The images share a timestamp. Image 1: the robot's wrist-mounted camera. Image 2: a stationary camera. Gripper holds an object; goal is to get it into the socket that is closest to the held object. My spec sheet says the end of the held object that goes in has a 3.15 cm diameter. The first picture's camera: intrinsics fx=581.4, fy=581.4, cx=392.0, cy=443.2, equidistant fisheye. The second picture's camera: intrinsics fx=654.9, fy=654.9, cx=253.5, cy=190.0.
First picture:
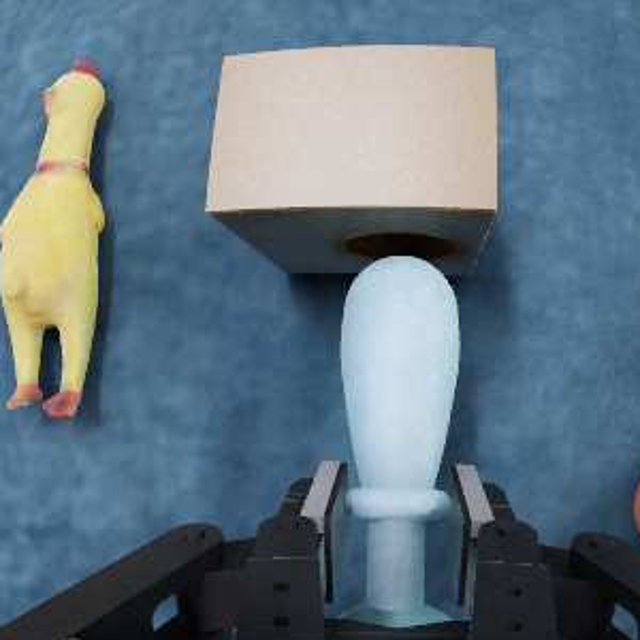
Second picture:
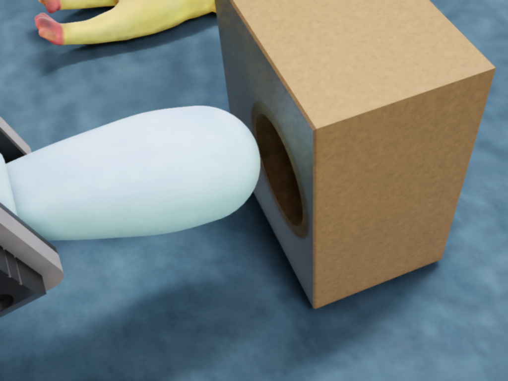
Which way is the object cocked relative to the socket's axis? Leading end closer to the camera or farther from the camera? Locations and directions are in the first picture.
farther
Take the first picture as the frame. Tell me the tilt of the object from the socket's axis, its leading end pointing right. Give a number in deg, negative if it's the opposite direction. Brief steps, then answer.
Leading end at (401, 260)
50 mm back along its center line: (398, 439)
If it were straight, that would be at (396, 440)
The difference has a component of 2.3 px right
At about 3.73 px/mm, that's 2.3 / 3.73 = 0.6 mm
Its tail end leans asin(0.6 / 50) = 1° that way, so its leading end points left
So: -1
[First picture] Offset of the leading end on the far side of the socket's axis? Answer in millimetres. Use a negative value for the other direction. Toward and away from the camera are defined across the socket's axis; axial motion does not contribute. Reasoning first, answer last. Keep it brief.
The first picture: leading end at (401, 260), socket at (400, 247)
The second picture: leading end at (255, 152), socket at (278, 170)
Let g be the gap along the axis, d the offset away from the first picture's camera, and s the offset to the right in the first picture
s ≈ 0.3 mm
In the first picture it looks 3.7 mm out along the axis: 0.97 g + 0.24 d = 3.7
In the second picture it looks -6.6 mm across the axis (down is positive): 0.58 d + 0.81 s = -6.6
Solving: g = 6.7 mm, d = -11.8 mm
So: -11.8
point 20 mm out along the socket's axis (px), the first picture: (398, 313)
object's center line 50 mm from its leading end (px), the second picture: (68, 191)
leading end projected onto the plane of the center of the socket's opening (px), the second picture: (277, 145)
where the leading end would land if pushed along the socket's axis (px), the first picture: (402, 238)
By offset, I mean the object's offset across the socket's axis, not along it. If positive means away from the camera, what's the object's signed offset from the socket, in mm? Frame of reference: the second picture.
-9.7 mm
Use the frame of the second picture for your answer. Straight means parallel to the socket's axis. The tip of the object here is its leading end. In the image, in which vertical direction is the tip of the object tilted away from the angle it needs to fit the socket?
Down
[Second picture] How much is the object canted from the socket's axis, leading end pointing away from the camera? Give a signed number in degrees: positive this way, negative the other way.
10
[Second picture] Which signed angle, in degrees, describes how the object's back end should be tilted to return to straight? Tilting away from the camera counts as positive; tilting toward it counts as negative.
+10°
